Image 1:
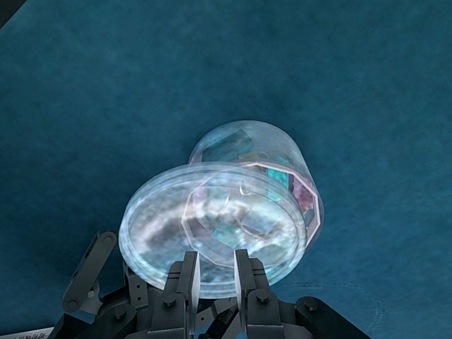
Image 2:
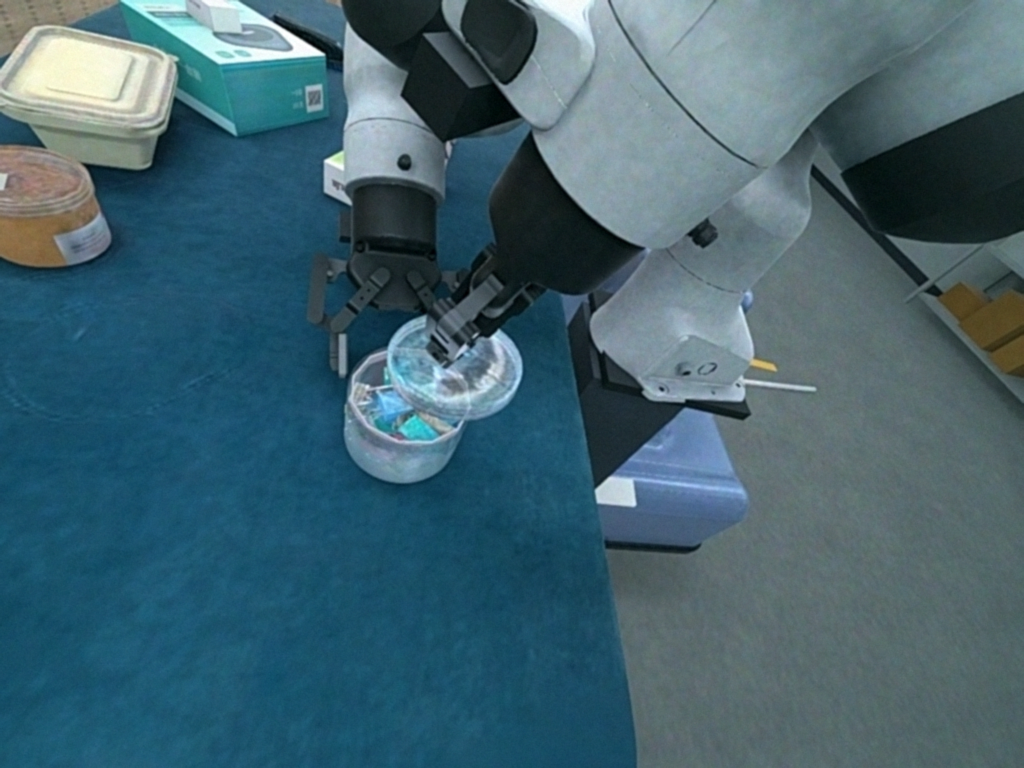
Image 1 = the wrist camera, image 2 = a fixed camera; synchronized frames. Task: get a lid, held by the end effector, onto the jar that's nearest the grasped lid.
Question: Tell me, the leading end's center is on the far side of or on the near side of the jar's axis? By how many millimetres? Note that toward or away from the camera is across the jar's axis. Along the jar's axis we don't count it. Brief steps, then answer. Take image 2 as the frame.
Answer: Image 2: leading end at (455, 367), jar at (413, 392)
Image 1: leading end at (214, 232), jar at (251, 222)
Let g be the gap along the axis, d the offset away from image 2's camera, and s the offset to the right in image 2
s ≈ 25.1 mm
In image 2 it looks 25.9 mm out along the axis: 0.6 g + 0.8 d - 0.05 s = 25.9
In image 1 it looks -21.7 mm across the axis (right is positive): -0.95 d - 0.33 s = -21.7
Solving: g = 26.4 mm, d = 14.1 mm
So: Far side, 14.1 mm
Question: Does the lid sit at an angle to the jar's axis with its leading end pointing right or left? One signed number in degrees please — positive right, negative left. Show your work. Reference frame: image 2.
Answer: Leading end at (455, 367)
10 mm back along its center line: (456, 359)
If it were straight, that would be at (458, 359)
The difference has a component of 1.5 px left
At about 1.33 px/mm, that's 1.5 / 1.33 = 1.1 mm
Its rear end leans asin(1.1 / 10) = 6° that way, so its leading end points right
So: 6
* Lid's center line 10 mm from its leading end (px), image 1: (214, 246)
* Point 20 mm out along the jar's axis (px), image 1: (253, 244)
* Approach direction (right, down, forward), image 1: [-0.01, -0.53, 0.85]
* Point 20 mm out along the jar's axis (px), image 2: (417, 376)
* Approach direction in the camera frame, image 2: [-0.32, 0.60, 0.73]
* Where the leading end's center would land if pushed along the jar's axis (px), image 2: (447, 387)
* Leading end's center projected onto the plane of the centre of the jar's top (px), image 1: (214, 204)
